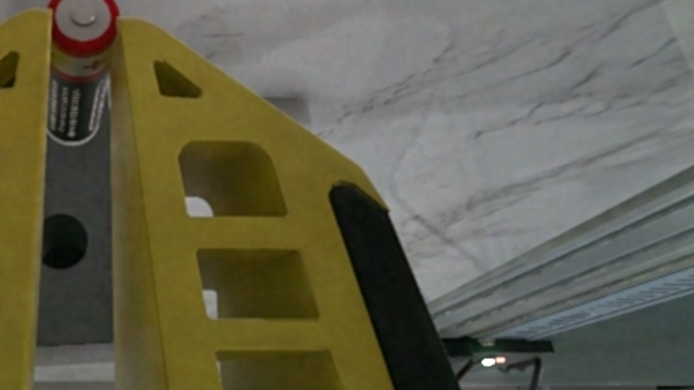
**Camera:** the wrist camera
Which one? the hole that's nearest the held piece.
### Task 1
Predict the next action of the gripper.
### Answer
Tilt the held piece's rear end 3 degrees to the left and 5 degrees away from the viewer, pivoting on its leading end. Move the held piece 0.005 m to the left and 0.012 m toward the viewer. Then slide it straight in.

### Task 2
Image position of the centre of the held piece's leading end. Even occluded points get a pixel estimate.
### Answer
(71, 120)

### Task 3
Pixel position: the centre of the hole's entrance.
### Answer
(60, 241)

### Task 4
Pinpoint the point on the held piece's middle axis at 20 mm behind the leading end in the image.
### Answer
(75, 80)

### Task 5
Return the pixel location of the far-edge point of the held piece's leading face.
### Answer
(68, 94)

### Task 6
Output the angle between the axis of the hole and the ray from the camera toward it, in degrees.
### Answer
15

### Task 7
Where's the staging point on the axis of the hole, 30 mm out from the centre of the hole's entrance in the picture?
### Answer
(54, 198)

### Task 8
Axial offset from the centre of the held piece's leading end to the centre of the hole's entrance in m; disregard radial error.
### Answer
Can't tell exactly when looking along the axis: roughly 0.028 to 0.047 m. A side view would help.

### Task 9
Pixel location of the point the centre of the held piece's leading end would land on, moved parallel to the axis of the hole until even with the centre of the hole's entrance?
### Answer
(75, 184)
